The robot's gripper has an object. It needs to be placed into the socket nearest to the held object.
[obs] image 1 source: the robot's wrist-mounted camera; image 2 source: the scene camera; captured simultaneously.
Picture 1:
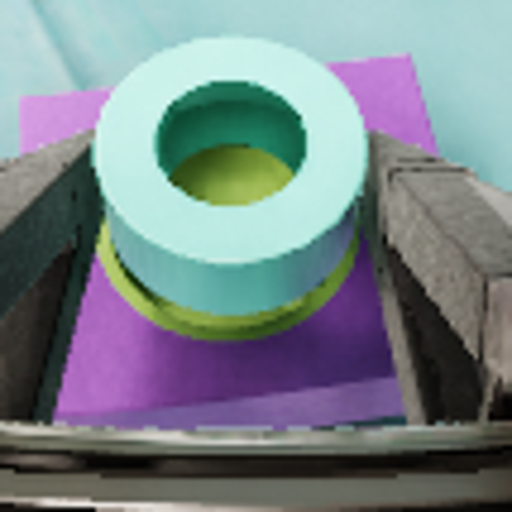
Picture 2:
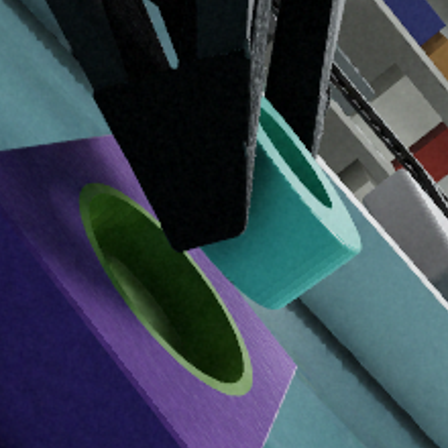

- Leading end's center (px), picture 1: (231, 202)
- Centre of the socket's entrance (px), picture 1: (227, 217)
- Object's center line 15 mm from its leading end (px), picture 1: (230, 154)
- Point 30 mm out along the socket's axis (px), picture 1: (223, 132)
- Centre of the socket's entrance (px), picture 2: (168, 285)
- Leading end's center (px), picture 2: (212, 215)
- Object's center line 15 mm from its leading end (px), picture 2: (275, 168)
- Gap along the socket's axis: 15.3 mm
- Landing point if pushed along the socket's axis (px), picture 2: (151, 264)
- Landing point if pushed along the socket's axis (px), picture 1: (233, 241)
